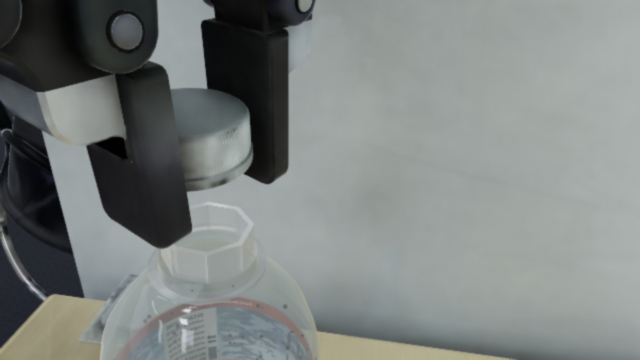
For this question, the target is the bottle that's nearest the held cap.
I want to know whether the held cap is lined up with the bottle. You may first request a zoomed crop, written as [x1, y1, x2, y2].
[60, 70, 280, 290]
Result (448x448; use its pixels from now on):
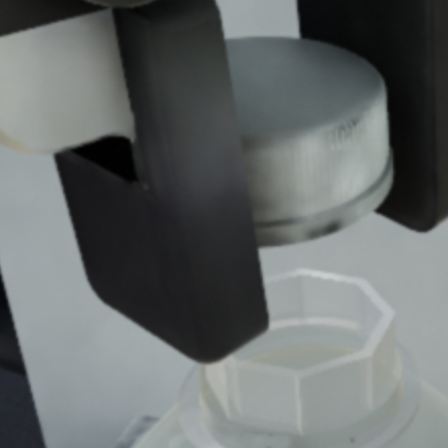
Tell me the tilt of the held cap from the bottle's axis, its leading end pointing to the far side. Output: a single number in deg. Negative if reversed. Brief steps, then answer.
Leading end at (268, 177)
10 mm back along its center line: (260, 99)
If it were straight, that would be at (262, 96)
The difference has a component of 2.7 px to the near side
At about 3.32 px/mm, that's 2.7 / 3.32 = 0.8 mm
Its top leans asin(0.8 / 10) = 5° that way, so its leading end points to the far side
Answer: 5
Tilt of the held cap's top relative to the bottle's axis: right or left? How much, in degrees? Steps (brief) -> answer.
Leading end at (268, 177)
10 mm back along its center line: (260, 99)
If it were straight, that would be at (262, 96)
The difference has a component of 2.7 px left
At about 9.46 px/mm, that's 2.7 / 9.46 = 0.3 mm
Its top leans asin(0.3 / 10) = 2° that way, so its leading end points right
Answer: 2 degrees left
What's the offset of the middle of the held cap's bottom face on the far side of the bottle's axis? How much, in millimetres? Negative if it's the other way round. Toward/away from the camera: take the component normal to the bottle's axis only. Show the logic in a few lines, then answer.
Leading end at (268, 177), bottle at (300, 318)
Gap along the axis ≈ 18.3 mm
Pushed straight on, it lands at (277, 307)
Its miss has a component of 13.0 px to the far side
Scale that way ≈ 4.56 px/mm
Offset = 13.0 / 4.56 = 2.9 mm
Answer: 2.9
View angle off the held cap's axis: 59 degrees
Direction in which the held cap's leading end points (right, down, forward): [-0.07, 0.83, 0.56]
